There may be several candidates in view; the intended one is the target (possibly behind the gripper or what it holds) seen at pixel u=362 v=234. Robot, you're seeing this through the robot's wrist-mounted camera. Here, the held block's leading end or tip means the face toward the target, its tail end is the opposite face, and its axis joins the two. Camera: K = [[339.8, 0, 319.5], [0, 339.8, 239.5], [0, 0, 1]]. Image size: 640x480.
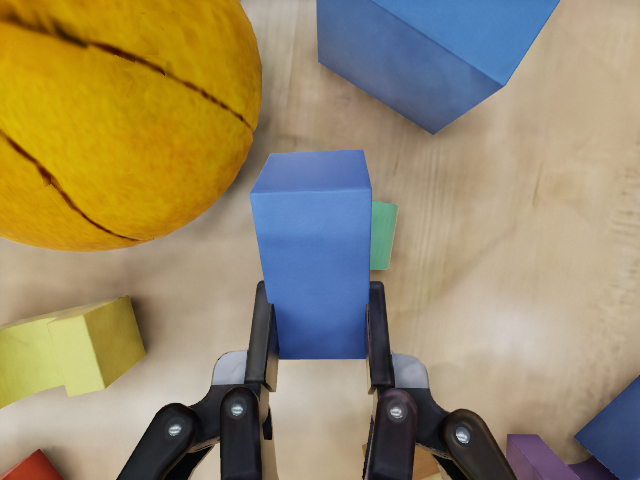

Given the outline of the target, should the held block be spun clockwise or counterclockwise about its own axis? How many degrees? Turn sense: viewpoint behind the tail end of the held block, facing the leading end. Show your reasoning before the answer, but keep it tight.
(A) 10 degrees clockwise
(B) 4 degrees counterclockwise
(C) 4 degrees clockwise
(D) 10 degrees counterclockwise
Across its leading end, its midline runs from (280, 234) to (362, 232)
Matched to the target, that would run from (280, 228) to (361, 238)
So it's rolled about 10° counterclockwise
So: A
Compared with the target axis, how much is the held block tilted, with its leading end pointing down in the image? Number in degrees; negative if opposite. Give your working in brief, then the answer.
Leading end at (321, 233)
30 mm back along its center line: (318, 275)
If it were straight, that would be at (320, 239)
The difference has a component of 37.2 px down in the image
At about 2.72 px/mm, that's 37.2 / 2.72 = 13.7 mm
Its tail end leans asin(13.7 / 30) = 27° that way, so its leading end points up in the image
So: -27
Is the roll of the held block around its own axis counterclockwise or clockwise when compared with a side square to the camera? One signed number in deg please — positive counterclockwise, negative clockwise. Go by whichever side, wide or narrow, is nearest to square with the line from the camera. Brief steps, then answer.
Across its leading end, its midline runs from (280, 234) to (362, 232)
Square to the camera, that would run from (280, 230) to (362, 235)
So it's rolled about 6° counterclockwise
So: 6
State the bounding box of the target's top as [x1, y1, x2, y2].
[347, 199, 379, 268]
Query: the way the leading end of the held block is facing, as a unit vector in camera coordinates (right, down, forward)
[0.04, -0.53, 0.85]
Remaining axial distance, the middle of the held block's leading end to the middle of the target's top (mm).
Can't tell exactly when looking along the axis: probably 10 to 28 mm. A side view would settle it.
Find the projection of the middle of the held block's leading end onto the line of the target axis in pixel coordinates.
(368, 237)
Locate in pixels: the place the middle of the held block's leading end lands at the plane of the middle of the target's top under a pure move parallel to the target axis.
(321, 230)
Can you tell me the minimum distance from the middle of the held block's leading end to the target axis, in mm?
21.1 mm
